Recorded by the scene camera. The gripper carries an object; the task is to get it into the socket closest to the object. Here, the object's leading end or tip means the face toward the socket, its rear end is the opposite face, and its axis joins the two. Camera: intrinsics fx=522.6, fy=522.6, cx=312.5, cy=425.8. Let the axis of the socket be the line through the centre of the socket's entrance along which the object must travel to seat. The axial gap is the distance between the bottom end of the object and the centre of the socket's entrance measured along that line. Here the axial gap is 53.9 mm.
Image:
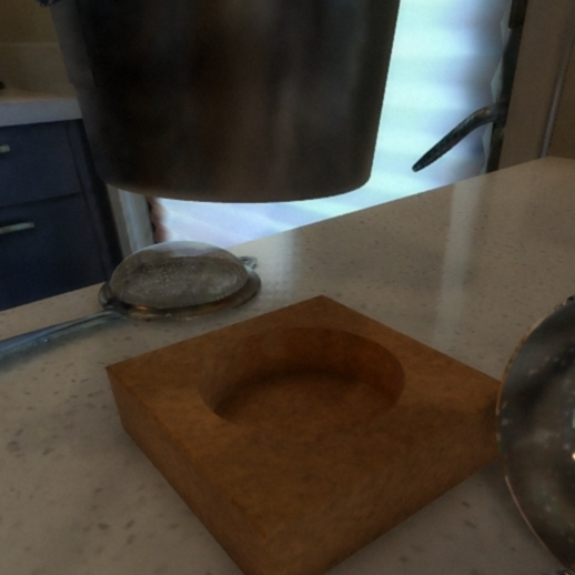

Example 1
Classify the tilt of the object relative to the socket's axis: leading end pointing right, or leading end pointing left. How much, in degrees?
Left, 3°
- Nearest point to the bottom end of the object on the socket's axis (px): (294, 159)
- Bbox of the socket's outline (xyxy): [199, 327, 405, 434]
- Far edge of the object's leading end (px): (241, 156)
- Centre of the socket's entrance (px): (301, 373)
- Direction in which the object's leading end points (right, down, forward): [-0.03, 0.82, 0.57]
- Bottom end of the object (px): (238, 175)
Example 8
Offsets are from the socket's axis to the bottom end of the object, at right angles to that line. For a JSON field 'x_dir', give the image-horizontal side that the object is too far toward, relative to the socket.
left
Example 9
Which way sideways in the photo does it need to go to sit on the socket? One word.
right
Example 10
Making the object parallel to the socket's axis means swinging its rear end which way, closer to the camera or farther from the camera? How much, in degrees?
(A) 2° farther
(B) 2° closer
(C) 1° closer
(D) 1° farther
B
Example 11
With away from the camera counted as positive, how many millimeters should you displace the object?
14 mm
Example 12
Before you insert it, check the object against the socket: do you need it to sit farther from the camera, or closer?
Farther
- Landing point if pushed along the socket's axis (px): (259, 404)
